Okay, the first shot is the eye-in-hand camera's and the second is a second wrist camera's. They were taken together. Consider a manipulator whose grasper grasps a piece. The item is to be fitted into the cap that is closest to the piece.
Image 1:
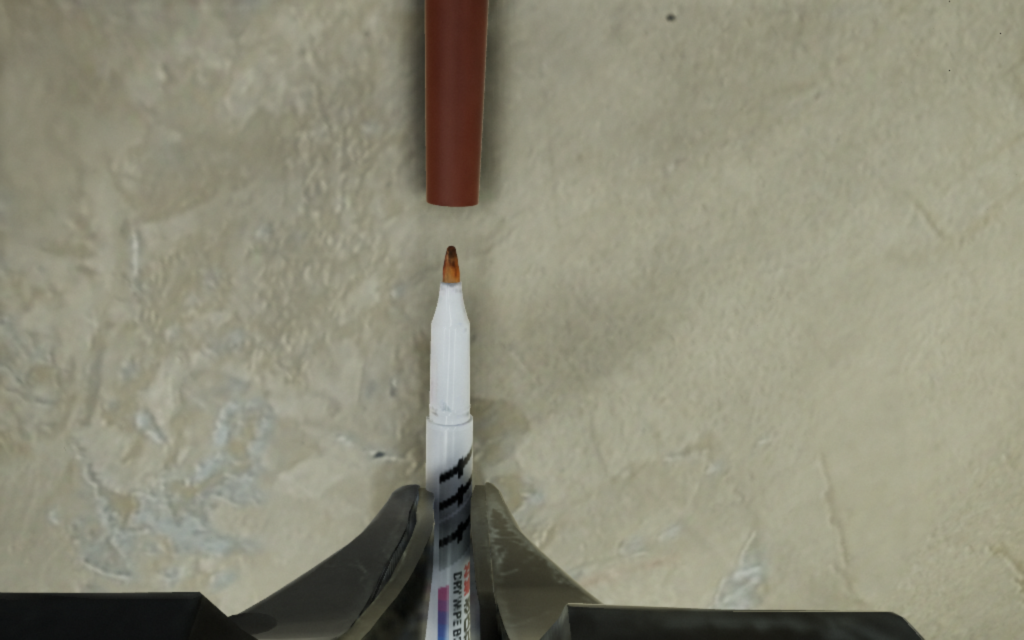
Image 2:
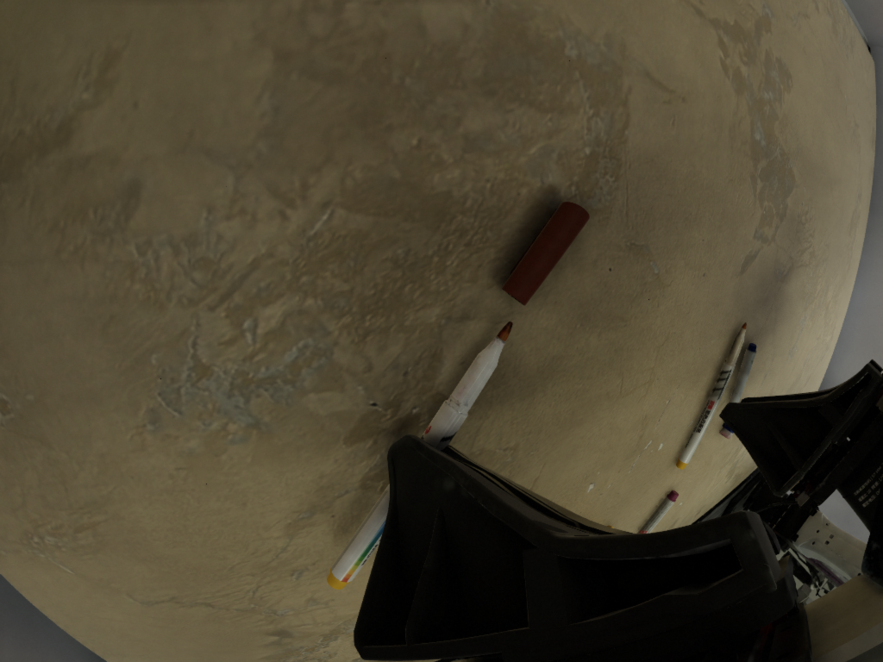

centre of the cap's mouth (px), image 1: [452, 202]
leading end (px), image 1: [451, 245]
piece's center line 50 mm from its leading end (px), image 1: [449, 476]
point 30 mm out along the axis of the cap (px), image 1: [449, 338]
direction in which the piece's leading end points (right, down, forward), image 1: [0.03, -0.97, -0.22]
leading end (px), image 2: [511, 321]
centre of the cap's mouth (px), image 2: [513, 297]
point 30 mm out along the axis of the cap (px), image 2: [464, 361]
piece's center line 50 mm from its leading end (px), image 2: [436, 437]
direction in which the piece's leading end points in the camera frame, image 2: [0.53, -0.85, -0.07]
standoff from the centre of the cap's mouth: 7.5 mm
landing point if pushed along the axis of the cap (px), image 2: [524, 304]
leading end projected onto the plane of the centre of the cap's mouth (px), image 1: [452, 208]
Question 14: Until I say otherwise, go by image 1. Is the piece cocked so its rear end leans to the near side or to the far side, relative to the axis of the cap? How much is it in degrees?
near side, 6 degrees
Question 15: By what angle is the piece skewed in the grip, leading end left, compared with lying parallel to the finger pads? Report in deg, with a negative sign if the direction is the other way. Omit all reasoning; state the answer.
0
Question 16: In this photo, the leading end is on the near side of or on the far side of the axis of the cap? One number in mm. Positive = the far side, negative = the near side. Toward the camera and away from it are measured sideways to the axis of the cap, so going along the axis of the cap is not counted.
-7.3
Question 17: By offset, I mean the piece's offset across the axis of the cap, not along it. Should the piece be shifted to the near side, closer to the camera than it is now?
No
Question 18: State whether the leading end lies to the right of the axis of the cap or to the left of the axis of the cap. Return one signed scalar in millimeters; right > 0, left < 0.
-0.1
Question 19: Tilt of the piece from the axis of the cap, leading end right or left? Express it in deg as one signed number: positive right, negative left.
-1
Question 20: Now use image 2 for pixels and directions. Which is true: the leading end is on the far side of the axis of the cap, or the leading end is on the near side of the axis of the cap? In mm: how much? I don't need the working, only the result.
near side, 5.5 mm
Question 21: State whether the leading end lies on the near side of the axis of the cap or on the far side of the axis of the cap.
near side
